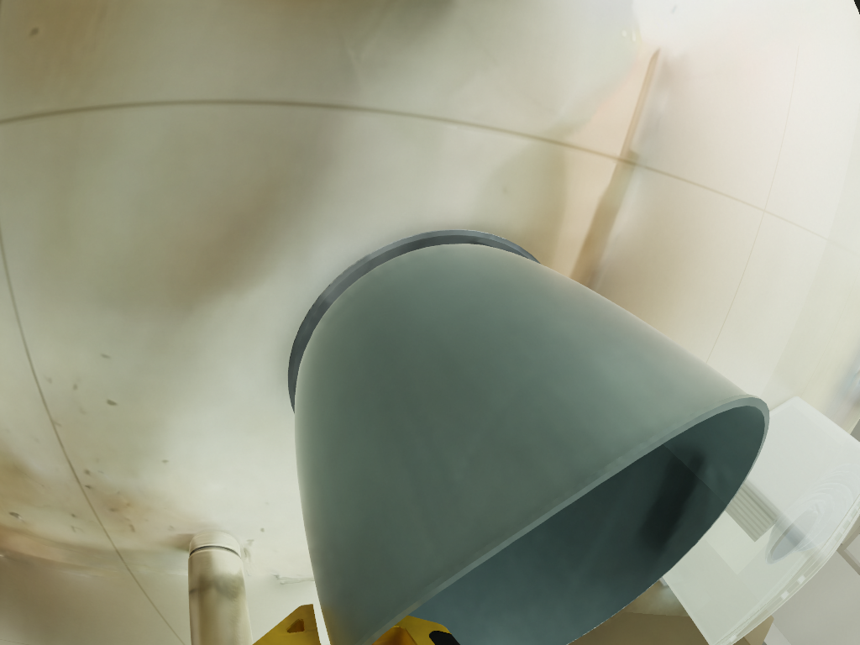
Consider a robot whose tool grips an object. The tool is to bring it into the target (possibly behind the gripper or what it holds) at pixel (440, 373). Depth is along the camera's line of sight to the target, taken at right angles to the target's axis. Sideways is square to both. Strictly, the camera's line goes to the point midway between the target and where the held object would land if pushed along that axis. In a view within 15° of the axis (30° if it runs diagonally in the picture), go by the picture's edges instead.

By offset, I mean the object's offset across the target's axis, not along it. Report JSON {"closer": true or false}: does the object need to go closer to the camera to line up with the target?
{"closer": false}
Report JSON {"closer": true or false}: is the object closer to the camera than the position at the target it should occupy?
{"closer": true}
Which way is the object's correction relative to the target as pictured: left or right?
Right
